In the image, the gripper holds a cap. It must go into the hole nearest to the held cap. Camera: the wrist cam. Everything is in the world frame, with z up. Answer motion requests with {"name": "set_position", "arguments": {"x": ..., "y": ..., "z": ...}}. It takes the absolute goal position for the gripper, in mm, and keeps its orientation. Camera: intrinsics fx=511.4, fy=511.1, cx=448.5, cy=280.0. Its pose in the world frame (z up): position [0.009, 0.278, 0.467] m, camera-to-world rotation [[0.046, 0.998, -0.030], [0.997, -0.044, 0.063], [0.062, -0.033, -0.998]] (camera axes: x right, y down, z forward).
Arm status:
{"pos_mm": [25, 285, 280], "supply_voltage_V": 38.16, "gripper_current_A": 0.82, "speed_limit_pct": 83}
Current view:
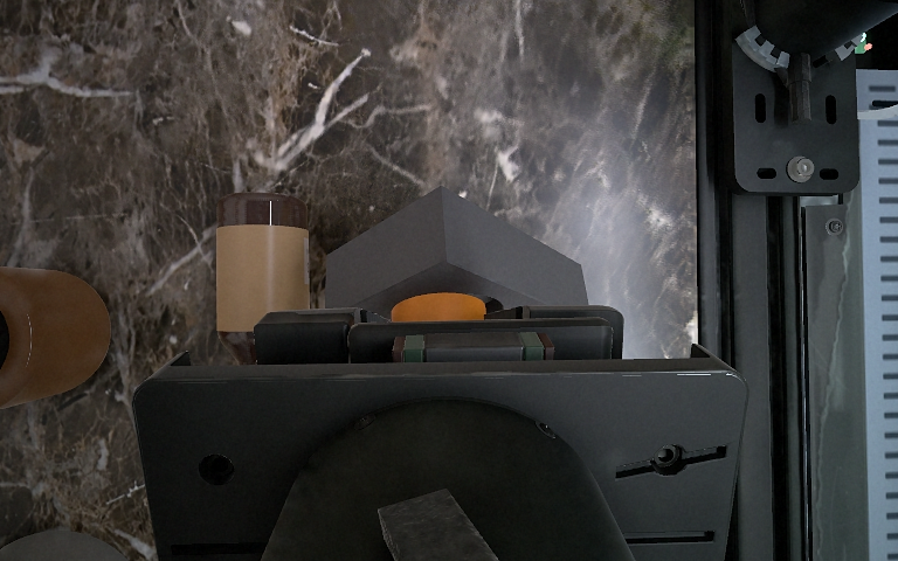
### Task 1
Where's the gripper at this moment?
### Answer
[25, 285, 280]

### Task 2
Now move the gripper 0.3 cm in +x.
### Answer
{"name": "set_position", "arguments": {"x": 28, "y": 285, "z": 280}}

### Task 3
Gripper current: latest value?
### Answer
0.82 A
